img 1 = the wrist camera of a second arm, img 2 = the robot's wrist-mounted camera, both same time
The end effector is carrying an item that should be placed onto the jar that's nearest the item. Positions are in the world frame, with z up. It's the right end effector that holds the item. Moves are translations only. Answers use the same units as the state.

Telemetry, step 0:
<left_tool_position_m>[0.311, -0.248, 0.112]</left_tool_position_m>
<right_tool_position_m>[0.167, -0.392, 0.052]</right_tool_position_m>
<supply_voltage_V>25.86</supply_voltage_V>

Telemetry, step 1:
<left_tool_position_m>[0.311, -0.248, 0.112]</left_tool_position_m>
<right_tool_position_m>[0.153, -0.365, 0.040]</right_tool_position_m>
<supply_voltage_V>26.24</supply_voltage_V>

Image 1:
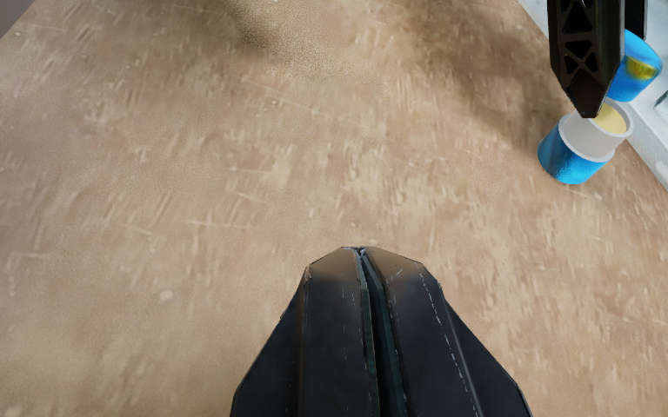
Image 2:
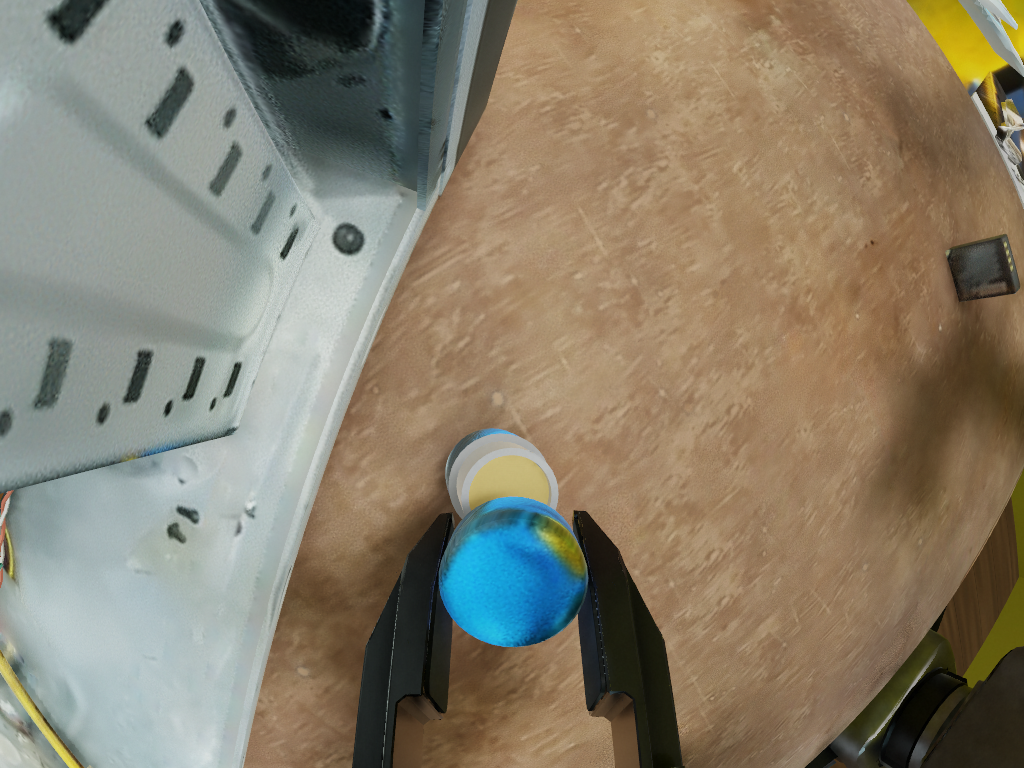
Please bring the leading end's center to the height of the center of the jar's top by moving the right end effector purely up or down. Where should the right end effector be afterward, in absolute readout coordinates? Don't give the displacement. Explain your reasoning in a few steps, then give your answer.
Now at [0.153, -0.365, 0.040]
Move by [0.000, 0.000, -0.012]
x: 0.153 + 0.000 = 0.153
y: -0.365 + 0.000 = -0.365
z: 0.040 - 0.012 = 0.028
=> [0.153, -0.365, 0.028]

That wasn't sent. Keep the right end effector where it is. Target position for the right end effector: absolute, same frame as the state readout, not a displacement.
[0.153, -0.365, 0.040]
